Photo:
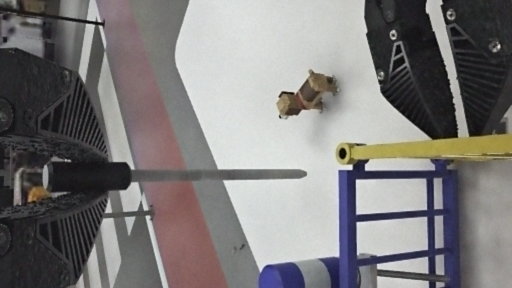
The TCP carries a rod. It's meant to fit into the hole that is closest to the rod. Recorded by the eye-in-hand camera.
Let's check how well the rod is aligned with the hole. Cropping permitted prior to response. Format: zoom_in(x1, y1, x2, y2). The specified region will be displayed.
zoom_in(220, 110, 350, 240)
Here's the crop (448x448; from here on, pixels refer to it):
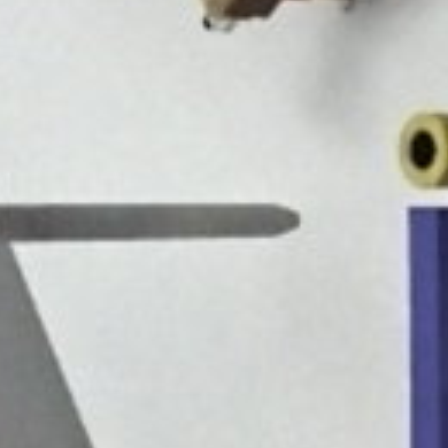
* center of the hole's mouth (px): [422, 150]
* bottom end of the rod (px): [294, 220]
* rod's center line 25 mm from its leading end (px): [182, 221]
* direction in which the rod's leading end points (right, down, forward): [0.80, 0.03, 0.60]
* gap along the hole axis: 27.2 mm
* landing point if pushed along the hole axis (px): [414, 219]
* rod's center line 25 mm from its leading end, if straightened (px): [172, 221]

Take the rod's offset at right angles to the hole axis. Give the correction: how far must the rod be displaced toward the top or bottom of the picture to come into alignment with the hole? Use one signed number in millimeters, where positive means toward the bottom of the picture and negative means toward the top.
-12.6 mm

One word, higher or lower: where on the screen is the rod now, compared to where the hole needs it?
lower

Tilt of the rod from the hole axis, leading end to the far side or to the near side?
far side

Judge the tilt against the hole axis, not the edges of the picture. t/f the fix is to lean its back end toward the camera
false
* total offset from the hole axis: 12.8 mm
